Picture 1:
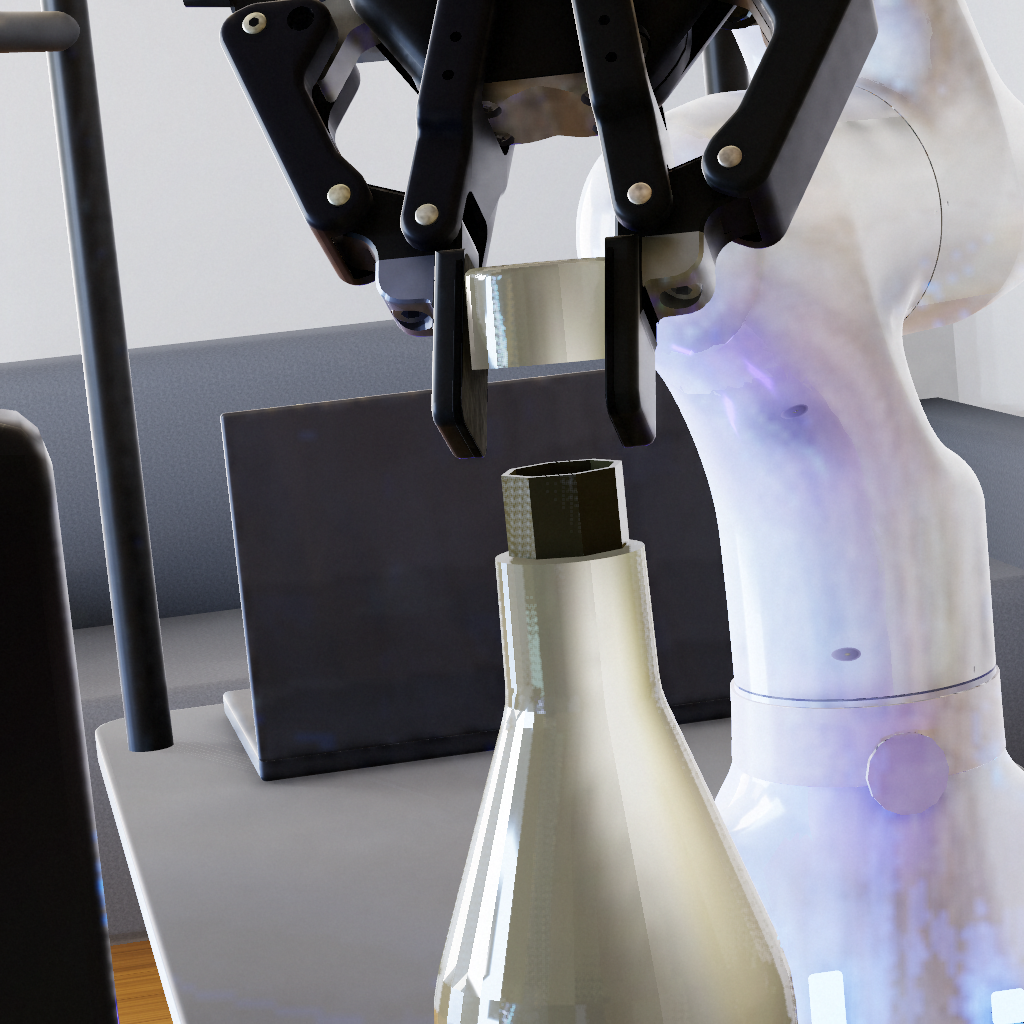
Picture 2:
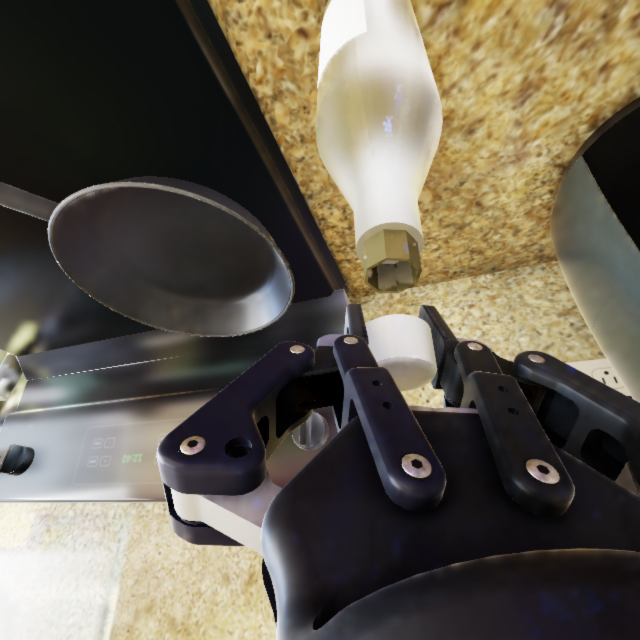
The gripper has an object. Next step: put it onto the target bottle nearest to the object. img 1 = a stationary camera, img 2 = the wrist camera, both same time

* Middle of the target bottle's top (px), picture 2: (392,276)
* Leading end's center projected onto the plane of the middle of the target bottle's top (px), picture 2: (390,293)
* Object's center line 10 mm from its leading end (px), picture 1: (542,312)
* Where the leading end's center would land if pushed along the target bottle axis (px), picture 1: (558,475)

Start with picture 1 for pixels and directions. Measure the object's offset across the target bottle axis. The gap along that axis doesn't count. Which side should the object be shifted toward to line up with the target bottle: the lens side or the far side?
the far side

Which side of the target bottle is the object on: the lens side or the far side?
the lens side
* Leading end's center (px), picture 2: (394,335)
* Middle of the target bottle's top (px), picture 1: (561,468)
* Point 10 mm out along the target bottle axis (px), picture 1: (556,419)
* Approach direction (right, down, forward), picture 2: [0.03, -0.84, 0.53]

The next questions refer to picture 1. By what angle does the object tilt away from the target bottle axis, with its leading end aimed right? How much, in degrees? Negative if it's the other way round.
-1
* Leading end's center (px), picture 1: (547,362)

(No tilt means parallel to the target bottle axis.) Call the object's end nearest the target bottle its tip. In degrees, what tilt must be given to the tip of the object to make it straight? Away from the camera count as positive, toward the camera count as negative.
+4°

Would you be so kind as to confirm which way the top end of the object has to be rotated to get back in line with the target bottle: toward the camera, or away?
Toward
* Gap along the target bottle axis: 22.8 mm
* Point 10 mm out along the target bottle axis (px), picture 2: (394,295)
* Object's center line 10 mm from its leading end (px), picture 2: (396,355)
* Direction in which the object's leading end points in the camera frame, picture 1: [0.09, 0.99, 0.06]
